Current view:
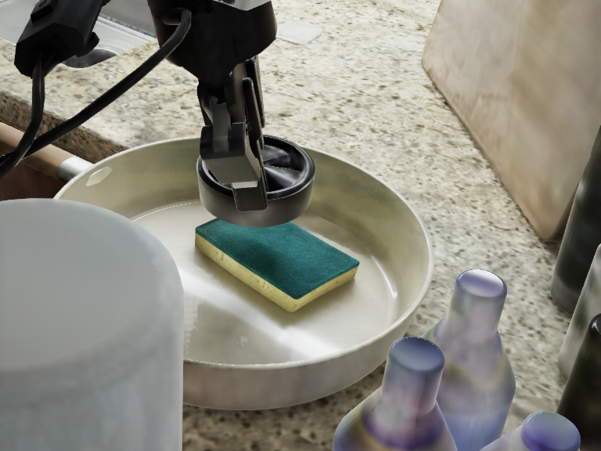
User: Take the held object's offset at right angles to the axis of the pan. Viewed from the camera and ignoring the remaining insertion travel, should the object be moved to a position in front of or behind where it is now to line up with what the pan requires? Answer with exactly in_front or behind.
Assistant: in_front

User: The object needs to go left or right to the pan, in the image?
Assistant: Left

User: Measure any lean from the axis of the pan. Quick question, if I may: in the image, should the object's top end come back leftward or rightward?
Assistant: It should come back 2° rightward.

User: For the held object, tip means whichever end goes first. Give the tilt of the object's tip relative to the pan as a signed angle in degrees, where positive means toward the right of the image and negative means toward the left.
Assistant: +2°

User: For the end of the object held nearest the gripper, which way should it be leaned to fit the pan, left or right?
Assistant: right
